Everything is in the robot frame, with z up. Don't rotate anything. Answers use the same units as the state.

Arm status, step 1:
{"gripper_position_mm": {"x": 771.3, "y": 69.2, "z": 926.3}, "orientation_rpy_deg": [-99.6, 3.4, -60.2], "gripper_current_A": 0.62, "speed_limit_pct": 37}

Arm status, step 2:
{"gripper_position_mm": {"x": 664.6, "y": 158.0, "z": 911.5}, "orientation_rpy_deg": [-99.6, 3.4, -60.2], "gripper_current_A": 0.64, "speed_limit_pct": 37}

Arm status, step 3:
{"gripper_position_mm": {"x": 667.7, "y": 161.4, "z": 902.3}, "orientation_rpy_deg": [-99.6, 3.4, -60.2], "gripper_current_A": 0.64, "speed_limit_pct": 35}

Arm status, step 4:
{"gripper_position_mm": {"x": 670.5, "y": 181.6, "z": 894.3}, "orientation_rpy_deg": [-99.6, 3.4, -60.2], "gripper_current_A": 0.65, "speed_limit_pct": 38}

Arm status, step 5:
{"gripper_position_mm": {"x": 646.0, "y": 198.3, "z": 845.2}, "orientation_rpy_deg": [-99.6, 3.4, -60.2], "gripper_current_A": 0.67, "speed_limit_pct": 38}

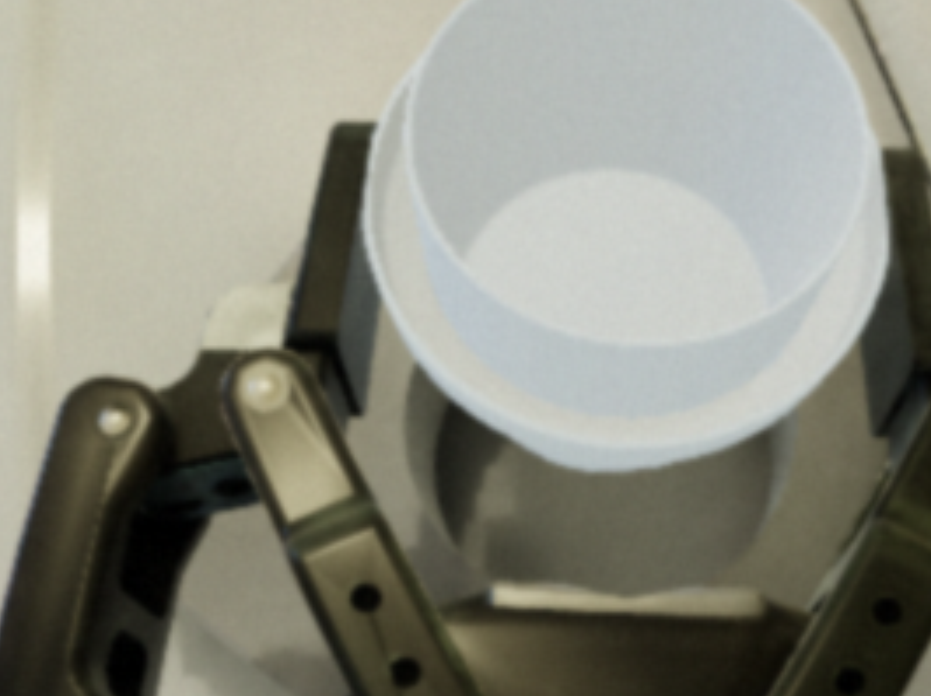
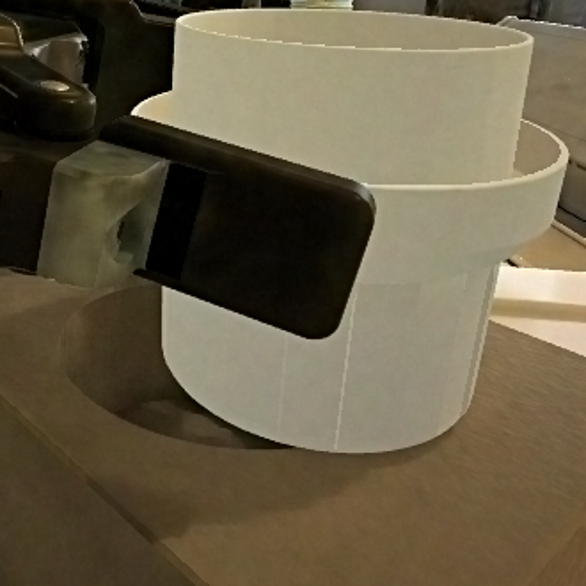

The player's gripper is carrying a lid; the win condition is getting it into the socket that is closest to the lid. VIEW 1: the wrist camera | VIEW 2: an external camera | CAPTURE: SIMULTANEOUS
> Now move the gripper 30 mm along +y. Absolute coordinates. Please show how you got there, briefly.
Now at {"x": 646.0, "y": 198.3, "z": 845.2}
Move by {"x": 0.0, "y": 30.0, "z": 0.0}
x: 646.0 + 0.0 = 646.0
y: 198.3 + 30.0 = 228.3
z: 845.2 + 0.0 = 845.2
Final answer: {"x": 646.0, "y": 228.3, "z": 845.2}
